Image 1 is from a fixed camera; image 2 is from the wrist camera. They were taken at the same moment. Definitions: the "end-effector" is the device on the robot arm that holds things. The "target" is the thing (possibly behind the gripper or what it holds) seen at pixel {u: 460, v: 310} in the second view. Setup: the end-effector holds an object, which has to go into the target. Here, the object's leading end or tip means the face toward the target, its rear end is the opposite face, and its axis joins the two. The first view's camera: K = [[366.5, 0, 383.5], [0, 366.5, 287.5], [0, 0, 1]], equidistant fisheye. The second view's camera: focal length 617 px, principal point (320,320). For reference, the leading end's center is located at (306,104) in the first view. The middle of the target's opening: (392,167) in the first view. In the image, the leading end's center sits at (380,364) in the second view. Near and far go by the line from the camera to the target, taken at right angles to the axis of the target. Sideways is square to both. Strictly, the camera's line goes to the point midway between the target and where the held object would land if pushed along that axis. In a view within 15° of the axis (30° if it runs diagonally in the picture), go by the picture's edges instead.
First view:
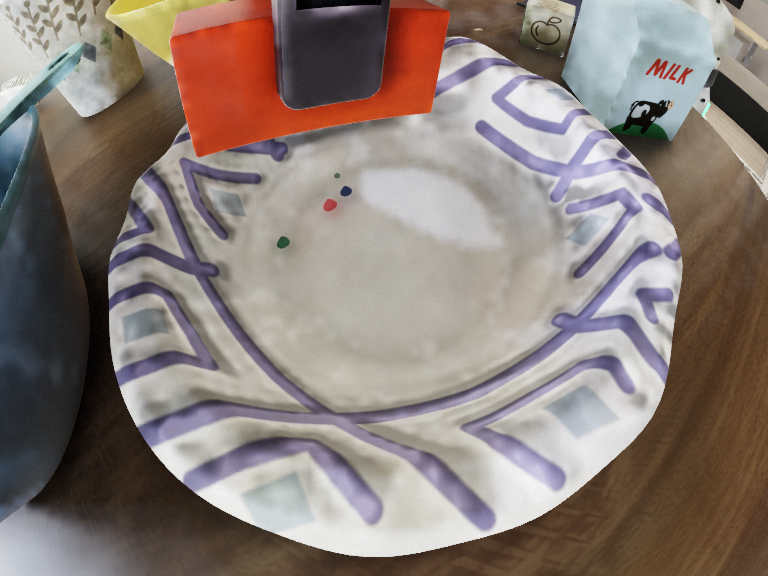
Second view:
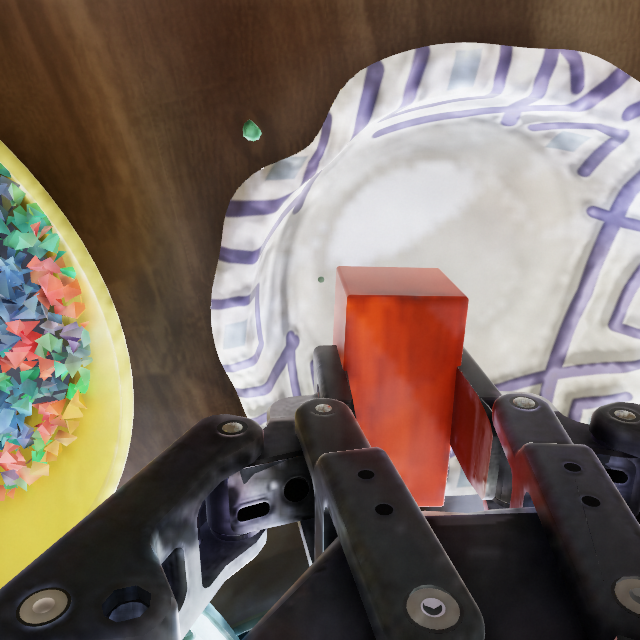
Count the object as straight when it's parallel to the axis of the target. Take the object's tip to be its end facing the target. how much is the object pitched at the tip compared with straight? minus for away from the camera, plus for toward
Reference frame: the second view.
-11°

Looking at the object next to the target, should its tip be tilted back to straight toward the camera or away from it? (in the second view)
Its tip should be tilted back toward the camera.
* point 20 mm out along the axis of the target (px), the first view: (390,98)
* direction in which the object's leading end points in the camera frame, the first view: [-0.09, 0.57, 0.82]
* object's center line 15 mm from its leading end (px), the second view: (390,386)
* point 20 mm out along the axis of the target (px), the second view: (484,346)
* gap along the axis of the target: 0.8 cm
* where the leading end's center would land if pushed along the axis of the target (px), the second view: (374,348)
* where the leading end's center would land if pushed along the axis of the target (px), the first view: (312,128)

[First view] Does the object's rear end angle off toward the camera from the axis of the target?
no

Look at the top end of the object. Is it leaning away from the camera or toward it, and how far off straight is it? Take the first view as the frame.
Away from the camera, 7 degrees

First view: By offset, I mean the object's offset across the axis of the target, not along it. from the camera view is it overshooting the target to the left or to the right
to the left
